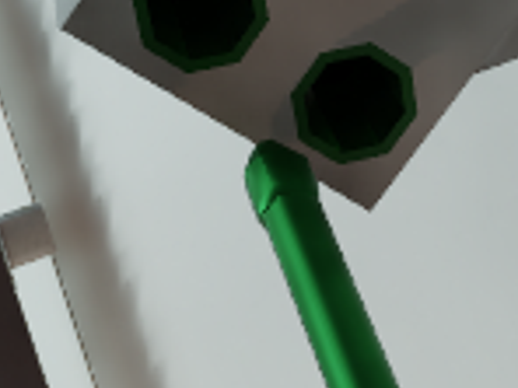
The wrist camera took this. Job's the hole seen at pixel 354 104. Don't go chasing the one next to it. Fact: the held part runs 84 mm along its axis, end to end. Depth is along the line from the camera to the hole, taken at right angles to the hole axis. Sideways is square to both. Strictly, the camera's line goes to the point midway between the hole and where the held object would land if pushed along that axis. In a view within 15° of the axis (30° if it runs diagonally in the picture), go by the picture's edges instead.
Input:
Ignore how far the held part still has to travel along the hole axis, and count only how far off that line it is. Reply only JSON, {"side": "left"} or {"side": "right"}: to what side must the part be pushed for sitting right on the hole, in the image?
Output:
{"side": "right"}

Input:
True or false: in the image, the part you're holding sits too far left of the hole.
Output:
True

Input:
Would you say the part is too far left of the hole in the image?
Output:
Yes

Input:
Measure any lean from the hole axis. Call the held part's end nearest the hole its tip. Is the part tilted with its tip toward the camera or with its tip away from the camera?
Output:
It's tilted 22° with its tip toward the camera.

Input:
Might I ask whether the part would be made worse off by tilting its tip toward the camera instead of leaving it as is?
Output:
Yes

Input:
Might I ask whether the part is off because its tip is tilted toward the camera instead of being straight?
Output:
Yes
